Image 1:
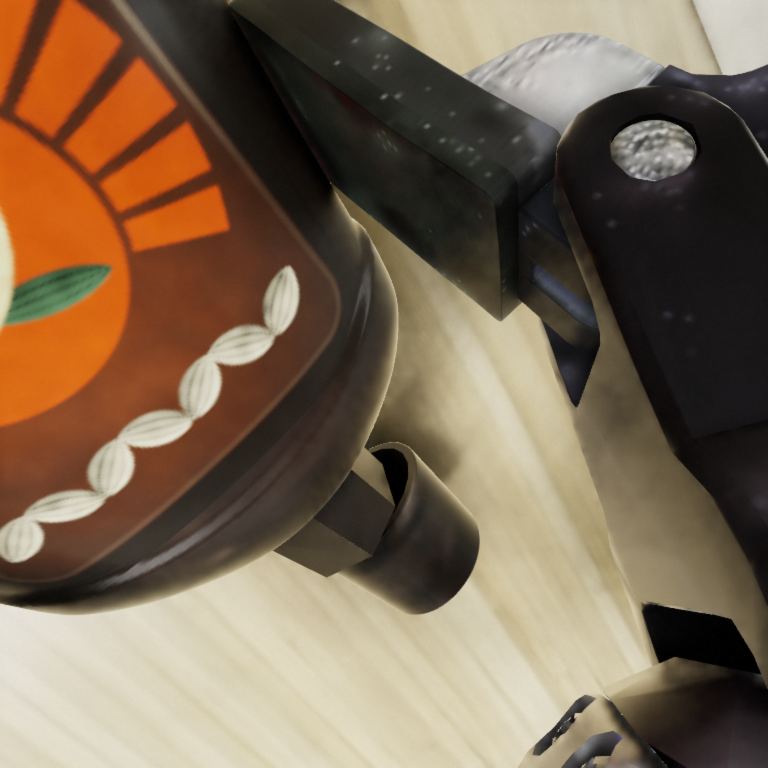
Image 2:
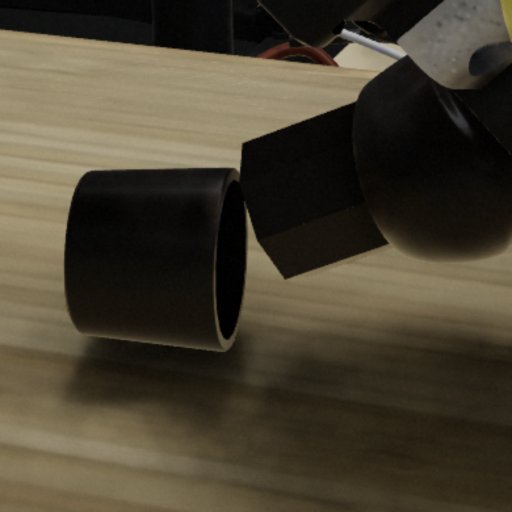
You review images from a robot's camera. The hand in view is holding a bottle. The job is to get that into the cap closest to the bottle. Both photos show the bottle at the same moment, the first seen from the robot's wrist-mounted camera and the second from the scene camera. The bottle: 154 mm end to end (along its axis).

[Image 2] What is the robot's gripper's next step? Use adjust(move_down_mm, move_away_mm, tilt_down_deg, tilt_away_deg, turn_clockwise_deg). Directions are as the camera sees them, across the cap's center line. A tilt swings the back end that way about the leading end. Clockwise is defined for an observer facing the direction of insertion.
adjust(8.7, -0.3, 21, 12, 0)
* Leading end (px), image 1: (336, 510)
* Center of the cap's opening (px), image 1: (360, 499)
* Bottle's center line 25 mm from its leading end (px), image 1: (263, 459)
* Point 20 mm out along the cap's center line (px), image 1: (294, 445)
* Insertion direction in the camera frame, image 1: [0.65, 0.63, 0.42]
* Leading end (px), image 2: (274, 210)
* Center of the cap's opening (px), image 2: (231, 260)
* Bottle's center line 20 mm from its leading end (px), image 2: (380, 173)
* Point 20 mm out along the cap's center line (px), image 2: (347, 265)
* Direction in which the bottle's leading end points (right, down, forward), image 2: [-0.86, 0.30, 0.41]
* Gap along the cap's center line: 7.0 mm
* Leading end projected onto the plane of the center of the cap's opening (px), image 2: (234, 209)
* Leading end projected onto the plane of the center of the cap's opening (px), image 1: (359, 528)
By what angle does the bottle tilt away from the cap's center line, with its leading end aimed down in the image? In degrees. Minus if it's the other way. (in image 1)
-1
